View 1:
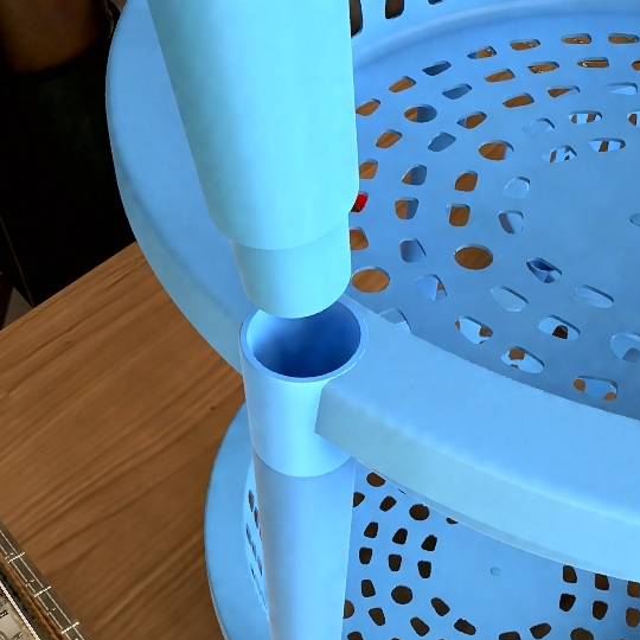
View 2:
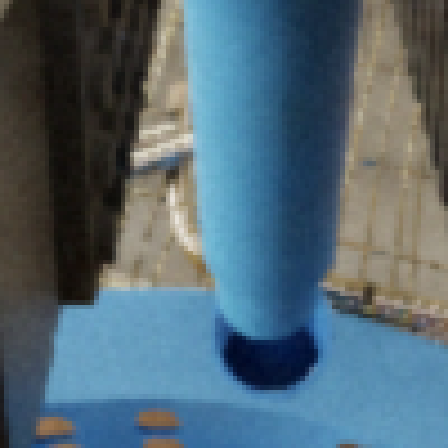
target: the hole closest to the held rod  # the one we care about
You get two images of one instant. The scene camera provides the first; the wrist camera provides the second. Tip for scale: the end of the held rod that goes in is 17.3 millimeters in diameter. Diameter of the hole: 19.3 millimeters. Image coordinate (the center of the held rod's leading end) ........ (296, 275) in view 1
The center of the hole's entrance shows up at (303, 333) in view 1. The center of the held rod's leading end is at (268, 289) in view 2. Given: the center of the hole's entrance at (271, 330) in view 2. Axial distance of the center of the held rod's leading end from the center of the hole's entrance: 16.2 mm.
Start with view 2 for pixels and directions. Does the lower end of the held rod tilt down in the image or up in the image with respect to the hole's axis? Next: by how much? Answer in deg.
Down, 9°

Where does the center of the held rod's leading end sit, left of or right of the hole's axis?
Left

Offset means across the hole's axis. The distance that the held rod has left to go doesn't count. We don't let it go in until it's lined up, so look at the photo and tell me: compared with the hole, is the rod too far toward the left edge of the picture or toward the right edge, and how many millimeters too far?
Toward the left edge, 0.7 mm

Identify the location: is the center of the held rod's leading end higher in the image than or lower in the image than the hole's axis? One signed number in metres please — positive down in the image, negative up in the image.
-0.0027
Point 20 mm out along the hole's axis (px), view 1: (302, 245)
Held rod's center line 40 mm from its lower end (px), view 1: (258, 54)
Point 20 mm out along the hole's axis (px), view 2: (272, 300)
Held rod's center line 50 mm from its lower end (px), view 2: (271, 128)
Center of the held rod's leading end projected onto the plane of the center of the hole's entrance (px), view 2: (267, 314)
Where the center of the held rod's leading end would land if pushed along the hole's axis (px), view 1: (297, 345)
